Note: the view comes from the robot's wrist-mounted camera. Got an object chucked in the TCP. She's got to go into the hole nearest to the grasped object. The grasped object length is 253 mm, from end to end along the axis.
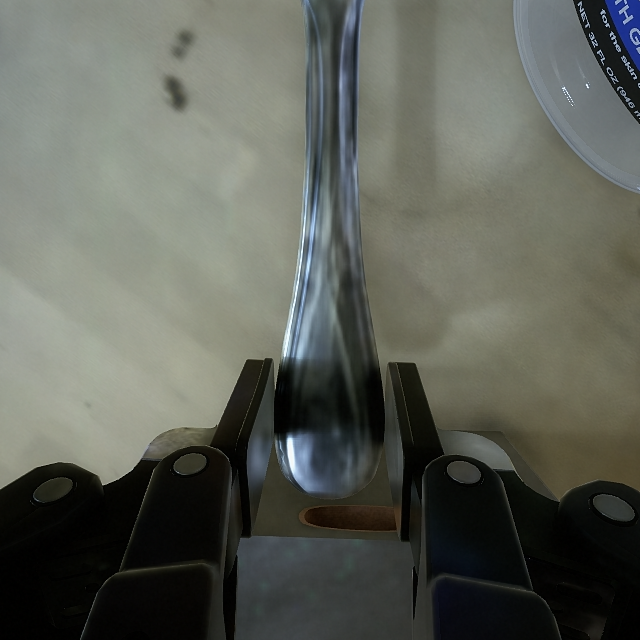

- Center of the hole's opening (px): (364, 517)
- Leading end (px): (327, 497)
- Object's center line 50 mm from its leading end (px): (330, 306)
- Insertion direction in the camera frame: [0.00, 0.98, 0.17]
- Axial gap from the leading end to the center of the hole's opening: 7 mm
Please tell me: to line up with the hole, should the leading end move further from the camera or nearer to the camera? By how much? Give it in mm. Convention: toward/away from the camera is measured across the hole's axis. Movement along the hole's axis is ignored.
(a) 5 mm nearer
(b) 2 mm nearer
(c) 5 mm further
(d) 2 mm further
d
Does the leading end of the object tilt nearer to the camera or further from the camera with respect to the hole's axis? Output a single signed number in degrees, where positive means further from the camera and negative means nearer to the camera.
-3
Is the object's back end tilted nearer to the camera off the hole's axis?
No
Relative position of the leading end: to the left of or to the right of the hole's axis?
Left
